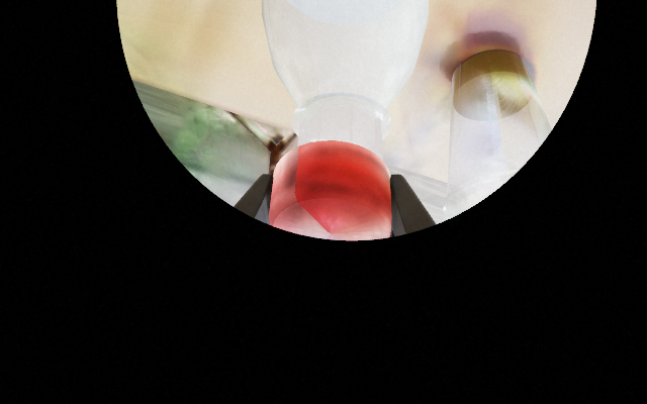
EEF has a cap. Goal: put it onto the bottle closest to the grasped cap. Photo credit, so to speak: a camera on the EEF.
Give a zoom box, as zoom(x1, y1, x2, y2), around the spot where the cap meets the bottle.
zoom(230, 10, 510, 290)
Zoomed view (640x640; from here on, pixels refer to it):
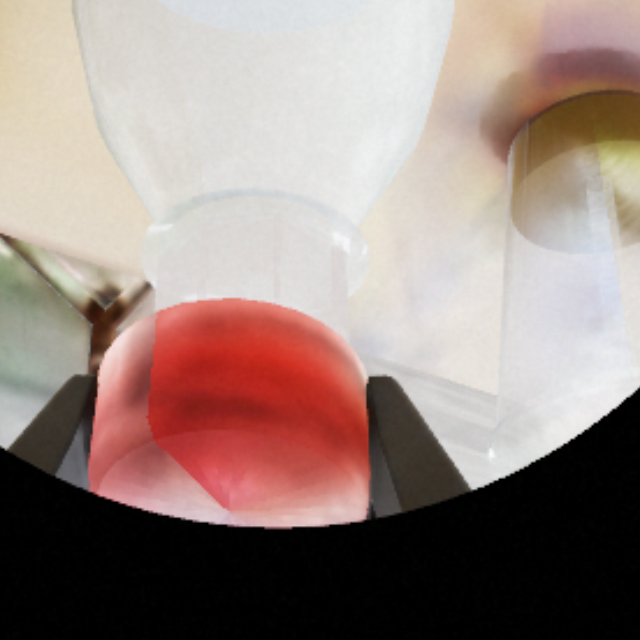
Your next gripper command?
Tilt the cap's back end 10° away from the viewer, pivoting on its leading end. Shift the cap 2.2 mm to the right and 13.5 mm away from the viewer. Then push it straight on.
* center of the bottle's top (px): [251, 352]
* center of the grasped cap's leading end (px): [233, 393]
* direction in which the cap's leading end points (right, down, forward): [0.03, -0.79, 0.61]
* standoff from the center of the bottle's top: 14.2 mm
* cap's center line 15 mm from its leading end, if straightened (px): [229, 508]
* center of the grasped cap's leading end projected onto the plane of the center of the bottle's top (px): [236, 295]
